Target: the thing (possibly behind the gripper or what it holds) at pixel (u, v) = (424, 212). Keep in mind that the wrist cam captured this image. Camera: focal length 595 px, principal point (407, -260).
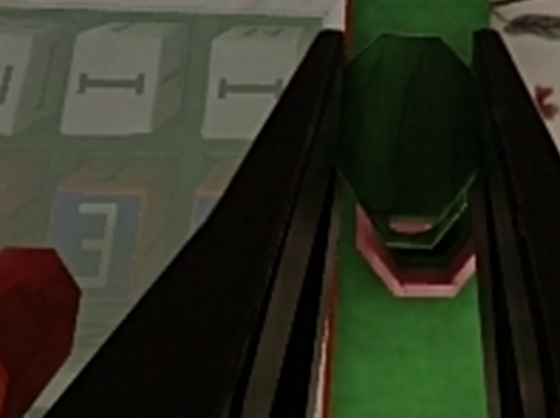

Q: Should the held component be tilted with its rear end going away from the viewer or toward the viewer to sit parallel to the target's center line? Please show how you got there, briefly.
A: Leading end at (411, 181)
50 mm back along its center line: (408, 135)
If it were straight, that would be at (425, 325)
The difference has a component of 174.3 px toward the viewer
At about 8.12 px/mm, that's 174.3 / 8.12 = 21.5 mm
Its rear end leans asin(21.5 / 50) = 25° that way, so its leading end points away from the viewer
Final answer: Away
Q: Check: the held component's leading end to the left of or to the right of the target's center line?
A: Left
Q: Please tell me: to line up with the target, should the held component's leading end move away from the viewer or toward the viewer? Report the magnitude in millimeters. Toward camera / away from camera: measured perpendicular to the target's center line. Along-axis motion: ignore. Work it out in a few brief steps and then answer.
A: Leading end at (411, 181), target at (424, 212)
Gap along the axis ≈ 14.1 mm
Pushed straight in, it lands at (409, 158)
Its miss has a component of 56.2 px toward the viewer
Scale that way ≈ 4.95 px/mm
Offset = 56.2 / 4.95 = 11.4 mm
Final answer: Away, 11.4 mm
